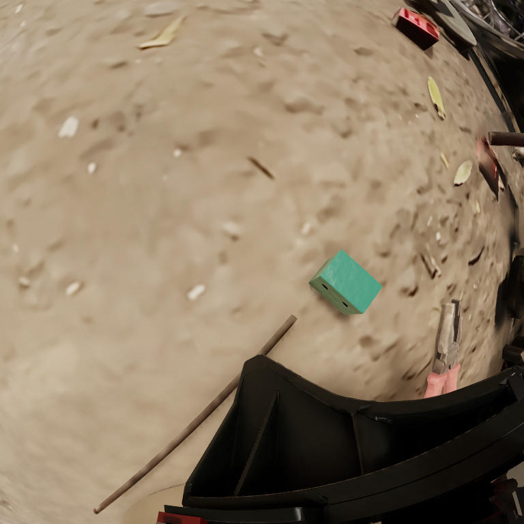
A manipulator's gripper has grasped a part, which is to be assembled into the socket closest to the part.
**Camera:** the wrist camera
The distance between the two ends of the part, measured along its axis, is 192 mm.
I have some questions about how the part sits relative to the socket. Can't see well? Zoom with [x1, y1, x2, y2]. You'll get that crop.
[240, 240, 370, 370]
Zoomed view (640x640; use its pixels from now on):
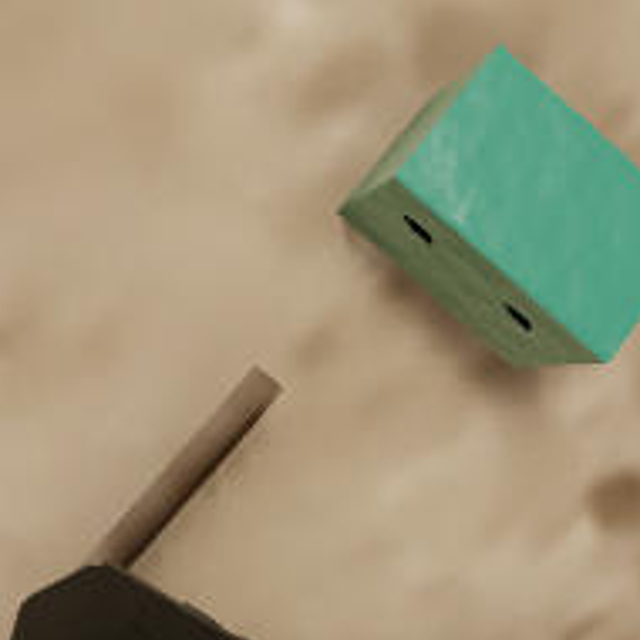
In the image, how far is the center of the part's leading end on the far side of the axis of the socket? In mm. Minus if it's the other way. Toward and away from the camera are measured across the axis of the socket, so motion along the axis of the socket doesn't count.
0.0
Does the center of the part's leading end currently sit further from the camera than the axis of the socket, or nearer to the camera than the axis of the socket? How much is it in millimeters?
0.0 mm
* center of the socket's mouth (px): [417, 228]
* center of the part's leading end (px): [272, 380]
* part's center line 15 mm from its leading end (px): [182, 483]
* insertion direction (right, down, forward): [0.66, -0.73, 0.17]
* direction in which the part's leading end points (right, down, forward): [0.66, -0.70, 0.25]
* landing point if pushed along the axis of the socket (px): [405, 219]
